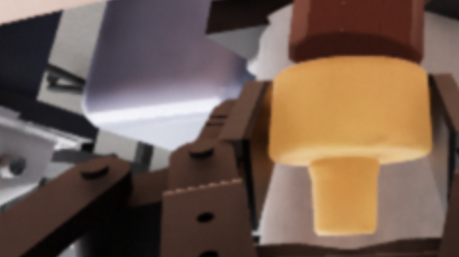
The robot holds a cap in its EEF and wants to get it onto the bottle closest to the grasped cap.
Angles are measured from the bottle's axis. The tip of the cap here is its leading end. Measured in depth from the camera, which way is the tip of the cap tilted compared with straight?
Toward the camera
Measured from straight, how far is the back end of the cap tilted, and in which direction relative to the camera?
5°, away from the camera
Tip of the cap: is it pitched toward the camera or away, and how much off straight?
Toward, 5°
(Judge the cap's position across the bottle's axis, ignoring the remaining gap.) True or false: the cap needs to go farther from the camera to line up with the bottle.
False
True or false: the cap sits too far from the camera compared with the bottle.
True
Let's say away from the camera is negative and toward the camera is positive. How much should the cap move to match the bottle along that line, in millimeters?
+3.5 mm
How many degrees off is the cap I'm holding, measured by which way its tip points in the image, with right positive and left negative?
-6°
